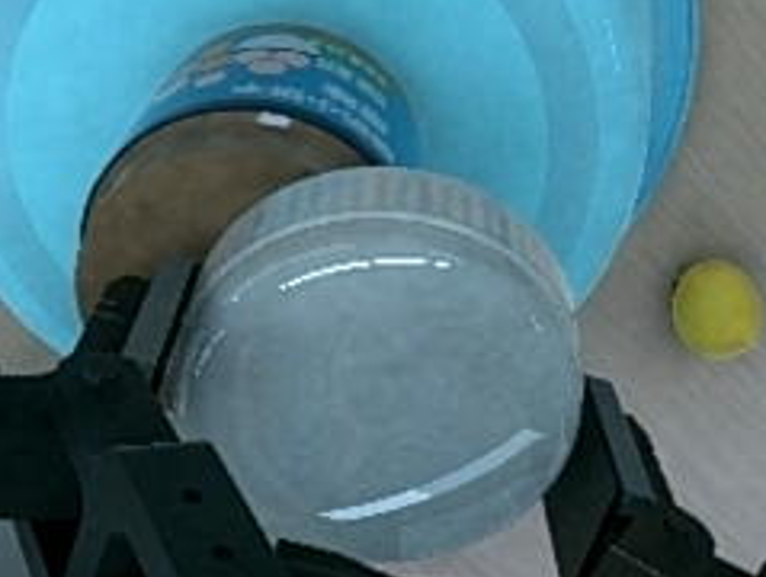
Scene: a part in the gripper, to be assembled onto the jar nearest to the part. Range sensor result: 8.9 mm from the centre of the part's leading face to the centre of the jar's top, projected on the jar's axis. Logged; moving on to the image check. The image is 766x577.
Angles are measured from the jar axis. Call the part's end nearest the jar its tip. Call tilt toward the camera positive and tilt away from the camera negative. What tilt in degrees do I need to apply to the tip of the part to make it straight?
-2°

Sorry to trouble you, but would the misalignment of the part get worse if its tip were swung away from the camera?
No

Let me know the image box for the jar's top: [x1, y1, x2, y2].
[74, 150, 400, 429]

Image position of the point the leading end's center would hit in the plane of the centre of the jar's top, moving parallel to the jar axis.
(386, 306)

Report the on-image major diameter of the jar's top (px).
329

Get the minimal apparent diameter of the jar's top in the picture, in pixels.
275

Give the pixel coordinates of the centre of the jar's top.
(238, 297)

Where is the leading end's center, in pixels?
(384, 332)

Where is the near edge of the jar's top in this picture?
(264, 152)

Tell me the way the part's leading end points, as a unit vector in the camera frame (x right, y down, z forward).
[-0.02, -0.42, 0.91]

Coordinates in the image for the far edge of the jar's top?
(215, 427)
